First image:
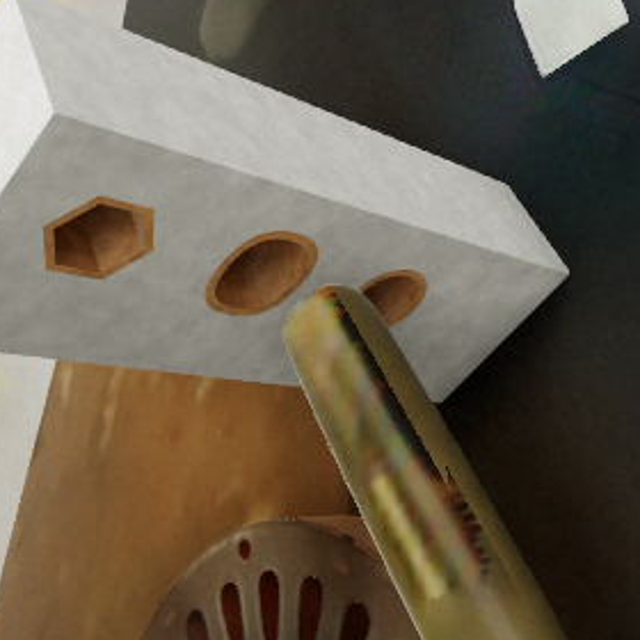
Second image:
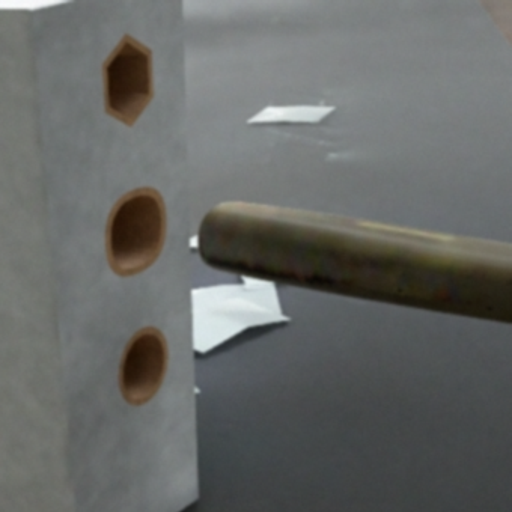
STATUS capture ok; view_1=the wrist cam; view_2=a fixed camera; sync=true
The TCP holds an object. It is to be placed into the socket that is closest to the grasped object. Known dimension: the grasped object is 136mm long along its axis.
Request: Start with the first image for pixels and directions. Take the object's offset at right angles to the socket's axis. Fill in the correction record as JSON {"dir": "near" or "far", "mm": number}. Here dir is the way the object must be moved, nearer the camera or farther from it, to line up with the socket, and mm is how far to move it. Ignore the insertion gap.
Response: {"dir": "far", "mm": 3.2}
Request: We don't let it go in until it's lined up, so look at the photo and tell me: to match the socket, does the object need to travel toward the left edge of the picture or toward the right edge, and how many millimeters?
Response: Toward the left edge, 5.0 mm
